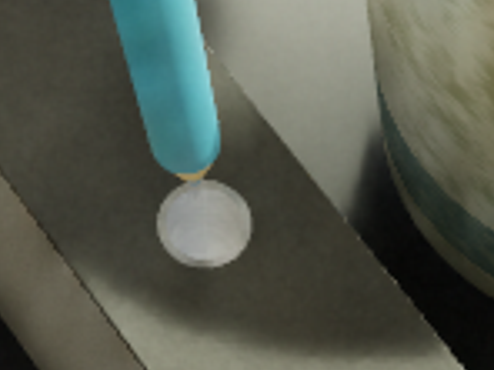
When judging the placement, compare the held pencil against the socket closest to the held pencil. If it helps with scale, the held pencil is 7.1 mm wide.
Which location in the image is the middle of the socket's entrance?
(204, 223)
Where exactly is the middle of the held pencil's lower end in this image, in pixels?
(194, 180)
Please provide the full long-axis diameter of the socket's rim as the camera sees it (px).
77 px
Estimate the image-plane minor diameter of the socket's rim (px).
71 px
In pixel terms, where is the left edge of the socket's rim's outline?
(165, 223)
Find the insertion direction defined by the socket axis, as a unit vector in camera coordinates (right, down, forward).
[0.09, 0.46, 0.88]
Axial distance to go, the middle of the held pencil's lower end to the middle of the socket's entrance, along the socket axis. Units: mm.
2.4 mm
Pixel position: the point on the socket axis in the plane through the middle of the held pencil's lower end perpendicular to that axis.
(204, 214)
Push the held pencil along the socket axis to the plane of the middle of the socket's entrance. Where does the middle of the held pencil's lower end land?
(194, 189)
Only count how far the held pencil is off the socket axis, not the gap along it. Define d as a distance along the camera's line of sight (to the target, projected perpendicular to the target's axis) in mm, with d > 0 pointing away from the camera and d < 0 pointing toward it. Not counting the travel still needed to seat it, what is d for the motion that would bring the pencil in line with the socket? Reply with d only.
-3.9
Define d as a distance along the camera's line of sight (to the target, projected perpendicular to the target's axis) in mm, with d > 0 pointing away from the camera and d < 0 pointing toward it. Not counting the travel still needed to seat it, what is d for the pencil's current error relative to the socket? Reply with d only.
3.9
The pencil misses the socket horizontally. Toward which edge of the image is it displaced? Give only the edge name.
left
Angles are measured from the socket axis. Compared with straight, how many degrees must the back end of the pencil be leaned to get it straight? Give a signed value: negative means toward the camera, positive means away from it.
+7°
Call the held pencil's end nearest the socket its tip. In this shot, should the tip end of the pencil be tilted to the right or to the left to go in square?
It should be tilted to the left.
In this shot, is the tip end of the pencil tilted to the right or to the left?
It's tilted to the right.
